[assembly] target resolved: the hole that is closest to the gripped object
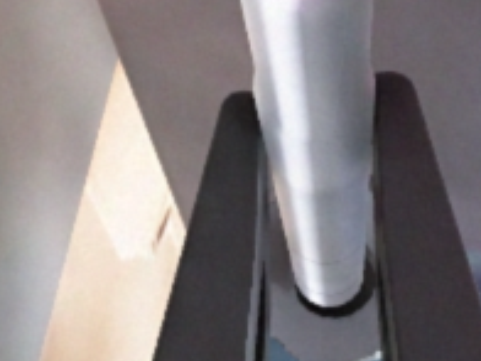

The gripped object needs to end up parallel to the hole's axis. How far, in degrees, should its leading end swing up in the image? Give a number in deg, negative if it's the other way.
4

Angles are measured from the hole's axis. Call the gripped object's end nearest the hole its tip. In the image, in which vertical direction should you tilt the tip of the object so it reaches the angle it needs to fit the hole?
Up

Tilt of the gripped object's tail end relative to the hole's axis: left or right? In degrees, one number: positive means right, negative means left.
1

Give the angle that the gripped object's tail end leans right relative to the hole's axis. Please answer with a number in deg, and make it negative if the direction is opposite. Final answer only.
1

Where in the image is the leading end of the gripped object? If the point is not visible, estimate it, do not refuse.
[328, 272]

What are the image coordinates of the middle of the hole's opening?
[332, 272]

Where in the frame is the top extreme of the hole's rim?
[331, 227]

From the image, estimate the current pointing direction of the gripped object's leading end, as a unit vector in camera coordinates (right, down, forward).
[0.12, 0.36, 0.92]

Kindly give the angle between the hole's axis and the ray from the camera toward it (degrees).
5 degrees

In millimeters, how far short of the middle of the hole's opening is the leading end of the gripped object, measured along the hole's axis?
Unclear from nearly end-on: roughly 0 to 10 mm. A side view would help.

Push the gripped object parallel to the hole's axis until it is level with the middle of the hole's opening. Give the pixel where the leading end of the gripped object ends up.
[329, 273]
